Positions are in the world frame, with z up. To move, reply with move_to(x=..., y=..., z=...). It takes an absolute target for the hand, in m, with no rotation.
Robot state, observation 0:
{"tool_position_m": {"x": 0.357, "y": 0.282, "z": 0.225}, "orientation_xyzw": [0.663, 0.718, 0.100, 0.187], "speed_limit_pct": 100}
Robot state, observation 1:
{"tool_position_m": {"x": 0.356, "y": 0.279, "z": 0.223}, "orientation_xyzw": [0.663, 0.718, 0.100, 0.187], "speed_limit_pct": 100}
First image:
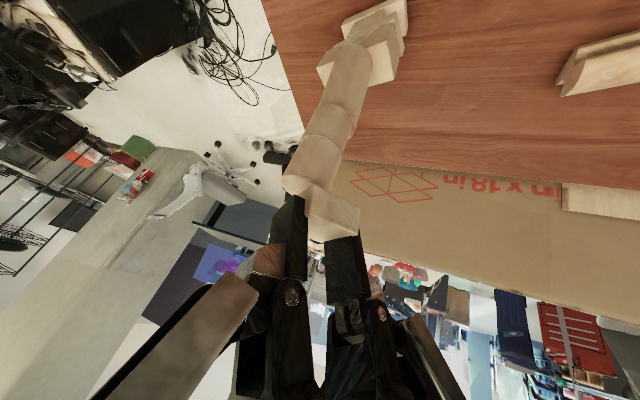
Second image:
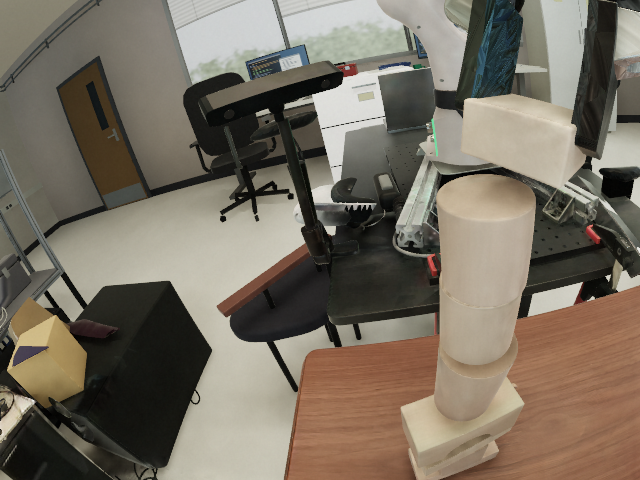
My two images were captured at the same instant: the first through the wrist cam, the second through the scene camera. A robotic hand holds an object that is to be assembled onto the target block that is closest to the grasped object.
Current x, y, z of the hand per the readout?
{"x": 0.356, "y": 0.279, "z": 0.223}
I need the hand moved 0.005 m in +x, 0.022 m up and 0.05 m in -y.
move_to(x=0.361, y=0.229, z=0.245)
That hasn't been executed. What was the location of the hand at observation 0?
{"x": 0.357, "y": 0.282, "z": 0.225}
